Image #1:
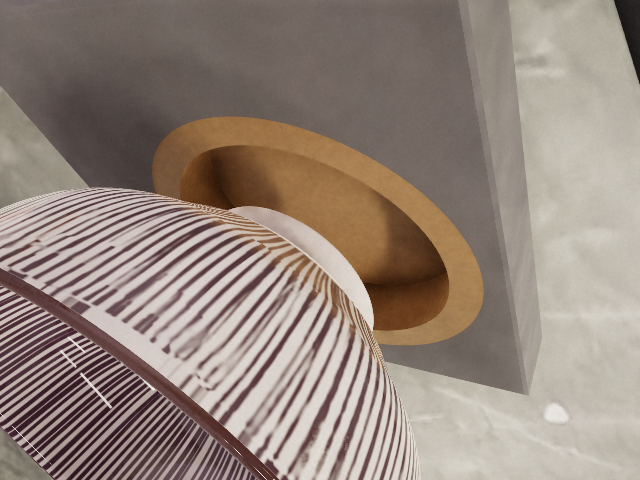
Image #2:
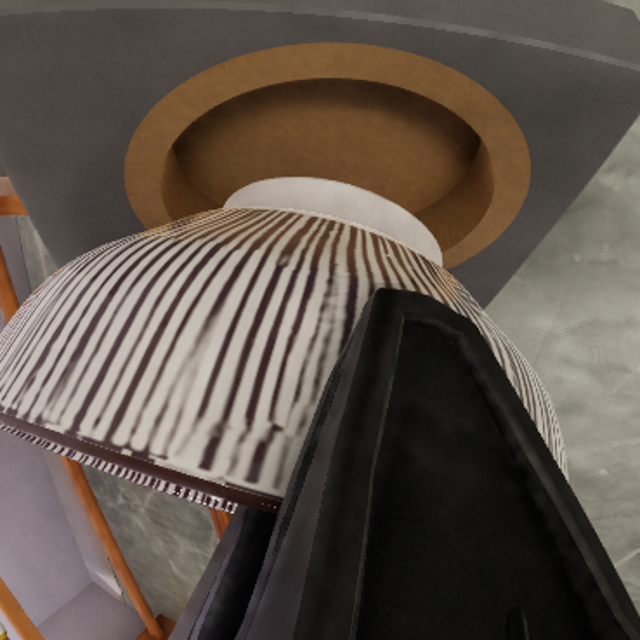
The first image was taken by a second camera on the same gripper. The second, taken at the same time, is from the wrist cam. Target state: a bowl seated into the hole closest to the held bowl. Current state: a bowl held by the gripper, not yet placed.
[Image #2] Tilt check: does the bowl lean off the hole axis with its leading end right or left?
Right
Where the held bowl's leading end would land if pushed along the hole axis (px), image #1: [305, 252]
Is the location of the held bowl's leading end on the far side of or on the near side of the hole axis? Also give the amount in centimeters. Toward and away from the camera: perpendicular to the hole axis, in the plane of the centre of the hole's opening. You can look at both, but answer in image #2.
0.11 cm to the far side
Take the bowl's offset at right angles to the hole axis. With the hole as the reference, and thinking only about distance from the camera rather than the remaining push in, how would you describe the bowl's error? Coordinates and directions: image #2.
Further from the camera than the target
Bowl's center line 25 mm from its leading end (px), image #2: [302, 349]
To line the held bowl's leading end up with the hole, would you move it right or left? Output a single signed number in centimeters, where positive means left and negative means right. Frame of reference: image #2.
0.04
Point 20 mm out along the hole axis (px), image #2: [329, 280]
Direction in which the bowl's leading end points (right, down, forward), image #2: [0.27, -0.88, 0.39]
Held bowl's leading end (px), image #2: [330, 244]
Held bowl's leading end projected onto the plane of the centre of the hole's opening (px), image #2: [329, 205]
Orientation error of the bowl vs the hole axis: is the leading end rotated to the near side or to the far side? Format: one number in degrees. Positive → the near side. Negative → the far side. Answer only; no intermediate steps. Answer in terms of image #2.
1
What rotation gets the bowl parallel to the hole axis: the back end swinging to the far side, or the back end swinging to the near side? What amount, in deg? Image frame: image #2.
1 deg to the near side
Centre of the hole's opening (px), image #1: [307, 251]
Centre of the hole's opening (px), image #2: [328, 202]
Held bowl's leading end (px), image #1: [288, 284]
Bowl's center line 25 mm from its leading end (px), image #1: [230, 354]
